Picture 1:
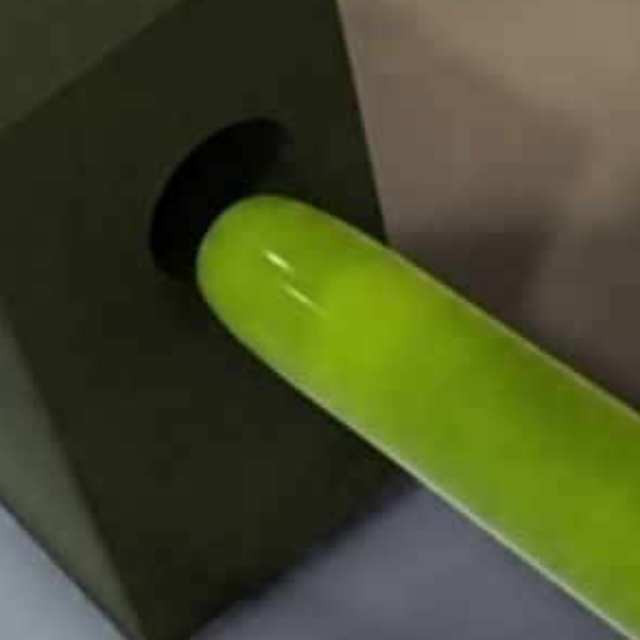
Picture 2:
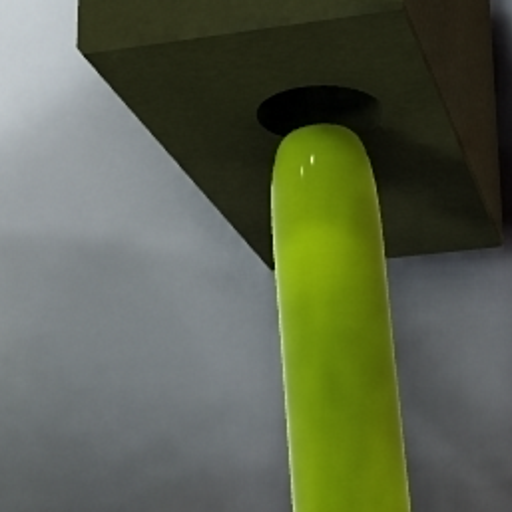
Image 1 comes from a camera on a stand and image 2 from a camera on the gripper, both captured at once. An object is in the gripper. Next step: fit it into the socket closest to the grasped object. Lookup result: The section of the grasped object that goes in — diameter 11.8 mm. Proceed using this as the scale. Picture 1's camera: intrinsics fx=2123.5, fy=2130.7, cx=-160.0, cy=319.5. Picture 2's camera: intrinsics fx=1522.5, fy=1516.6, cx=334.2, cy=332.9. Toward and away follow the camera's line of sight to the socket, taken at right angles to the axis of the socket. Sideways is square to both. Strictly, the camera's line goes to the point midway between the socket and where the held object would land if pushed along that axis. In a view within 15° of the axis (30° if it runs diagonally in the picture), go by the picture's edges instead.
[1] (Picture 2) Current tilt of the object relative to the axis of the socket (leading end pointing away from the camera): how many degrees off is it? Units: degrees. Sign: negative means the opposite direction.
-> 0.6

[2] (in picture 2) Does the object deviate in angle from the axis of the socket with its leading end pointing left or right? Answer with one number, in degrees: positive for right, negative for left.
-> -3.8

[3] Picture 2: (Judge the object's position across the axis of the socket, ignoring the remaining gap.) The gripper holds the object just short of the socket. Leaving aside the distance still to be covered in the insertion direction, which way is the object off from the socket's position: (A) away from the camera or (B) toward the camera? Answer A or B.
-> A

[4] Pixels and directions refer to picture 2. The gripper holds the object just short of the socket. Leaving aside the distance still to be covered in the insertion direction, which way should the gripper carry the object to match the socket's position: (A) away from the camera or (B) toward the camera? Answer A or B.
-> B

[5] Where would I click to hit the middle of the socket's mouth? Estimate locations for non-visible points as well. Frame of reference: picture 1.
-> [224, 201]

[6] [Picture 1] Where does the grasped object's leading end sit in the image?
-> [232, 241]

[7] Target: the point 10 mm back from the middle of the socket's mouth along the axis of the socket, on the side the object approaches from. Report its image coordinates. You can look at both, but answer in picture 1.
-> [312, 271]

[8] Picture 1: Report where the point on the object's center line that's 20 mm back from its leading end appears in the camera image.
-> [431, 380]

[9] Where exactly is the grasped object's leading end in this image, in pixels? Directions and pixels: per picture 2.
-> [318, 136]

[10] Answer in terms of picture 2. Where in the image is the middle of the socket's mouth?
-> [320, 114]

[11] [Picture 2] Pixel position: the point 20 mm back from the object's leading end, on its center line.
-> [334, 308]

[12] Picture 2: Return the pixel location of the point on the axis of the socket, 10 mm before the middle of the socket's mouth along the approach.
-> [322, 200]

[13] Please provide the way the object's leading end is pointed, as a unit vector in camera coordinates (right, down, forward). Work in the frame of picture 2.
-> [-0.09, -0.95, 0.31]

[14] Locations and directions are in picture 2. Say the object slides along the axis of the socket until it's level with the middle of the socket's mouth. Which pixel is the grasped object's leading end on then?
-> [318, 126]

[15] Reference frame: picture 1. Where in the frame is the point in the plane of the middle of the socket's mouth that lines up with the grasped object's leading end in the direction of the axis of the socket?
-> [221, 232]
